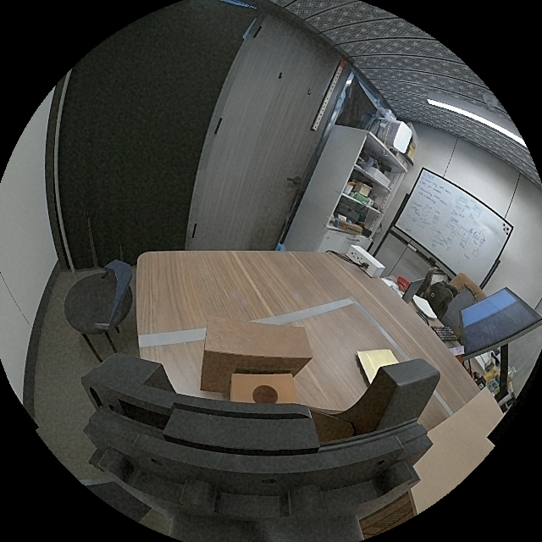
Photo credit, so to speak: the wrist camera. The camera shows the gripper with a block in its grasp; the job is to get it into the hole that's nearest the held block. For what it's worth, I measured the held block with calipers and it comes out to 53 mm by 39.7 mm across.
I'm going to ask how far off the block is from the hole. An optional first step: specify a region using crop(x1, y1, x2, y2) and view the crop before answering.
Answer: crop(180, 290, 320, 430)
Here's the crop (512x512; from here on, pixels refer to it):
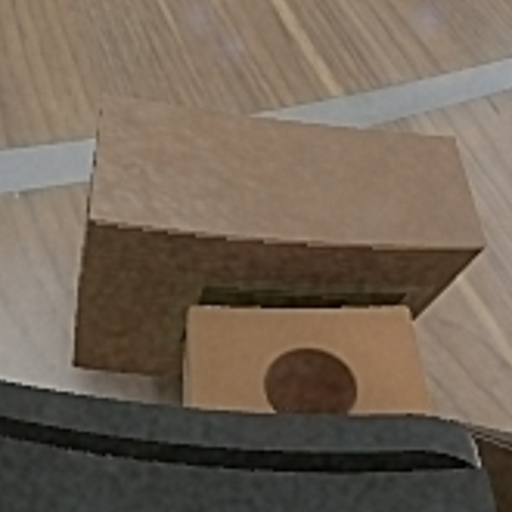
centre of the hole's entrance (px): (288, 322)
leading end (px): (289, 343)
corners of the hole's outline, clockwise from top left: (204, 285), (407, 293), (355, 348), (178, 342)
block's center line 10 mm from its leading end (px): (293, 377)
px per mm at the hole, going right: 3.6
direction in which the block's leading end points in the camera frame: [-0.12, -0.50, 0.86]
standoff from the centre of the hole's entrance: 10.9 mm
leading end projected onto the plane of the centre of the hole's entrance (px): (286, 306)
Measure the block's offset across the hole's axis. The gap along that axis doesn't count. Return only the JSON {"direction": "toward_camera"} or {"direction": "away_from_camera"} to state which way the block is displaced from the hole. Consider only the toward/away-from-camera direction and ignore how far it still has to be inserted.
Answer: {"direction": "toward_camera"}
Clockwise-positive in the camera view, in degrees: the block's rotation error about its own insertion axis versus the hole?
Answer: -7°
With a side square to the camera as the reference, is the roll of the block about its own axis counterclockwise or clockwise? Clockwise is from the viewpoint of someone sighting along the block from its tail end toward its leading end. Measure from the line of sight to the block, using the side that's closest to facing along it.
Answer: clockwise
